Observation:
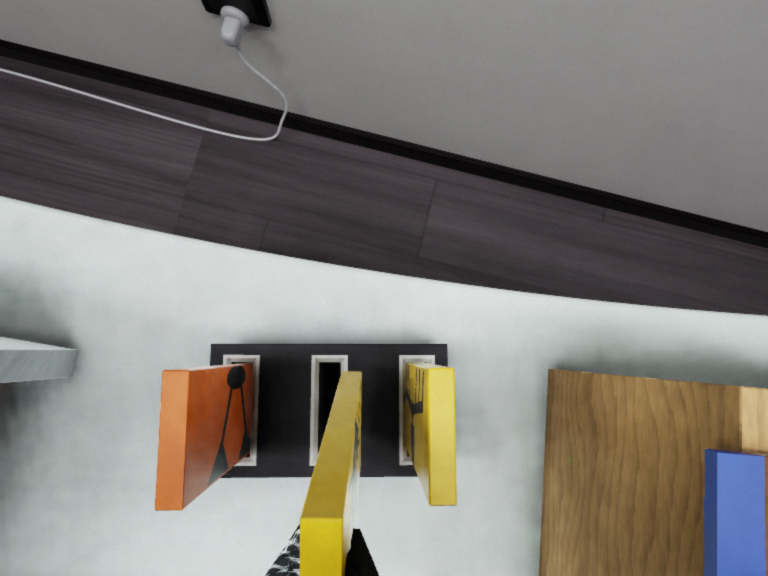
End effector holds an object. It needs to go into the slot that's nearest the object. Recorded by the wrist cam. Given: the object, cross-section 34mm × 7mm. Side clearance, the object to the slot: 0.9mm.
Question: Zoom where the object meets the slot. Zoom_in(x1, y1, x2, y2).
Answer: zoom_in(160, 186, 550, 576)
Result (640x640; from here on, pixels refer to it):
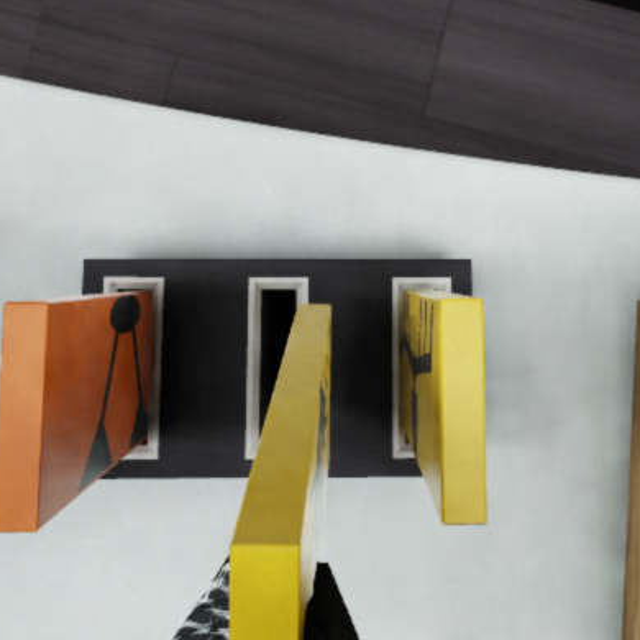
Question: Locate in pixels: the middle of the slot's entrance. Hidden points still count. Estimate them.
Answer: (277, 366)
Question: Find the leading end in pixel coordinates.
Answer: (313, 382)
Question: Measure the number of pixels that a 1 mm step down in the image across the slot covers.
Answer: 4.4
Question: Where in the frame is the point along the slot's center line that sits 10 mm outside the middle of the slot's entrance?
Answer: (273, 372)
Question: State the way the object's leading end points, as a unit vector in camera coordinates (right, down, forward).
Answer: [-0.01, -0.09, 1.00]
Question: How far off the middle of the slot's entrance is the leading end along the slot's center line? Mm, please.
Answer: Hard to tell when looking along the axis: probably 0 to 20 mm. A side view would help.
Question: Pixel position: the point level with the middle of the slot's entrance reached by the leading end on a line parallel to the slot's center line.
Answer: (316, 372)
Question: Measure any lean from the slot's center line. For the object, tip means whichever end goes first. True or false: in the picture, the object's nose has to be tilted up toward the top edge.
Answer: False
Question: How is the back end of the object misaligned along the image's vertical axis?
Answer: Tilted down
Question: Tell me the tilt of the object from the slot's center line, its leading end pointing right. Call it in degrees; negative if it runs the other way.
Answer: 1
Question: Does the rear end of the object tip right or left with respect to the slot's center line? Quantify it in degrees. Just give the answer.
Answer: 1° left
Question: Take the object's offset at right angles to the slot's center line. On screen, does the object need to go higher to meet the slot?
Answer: Yes
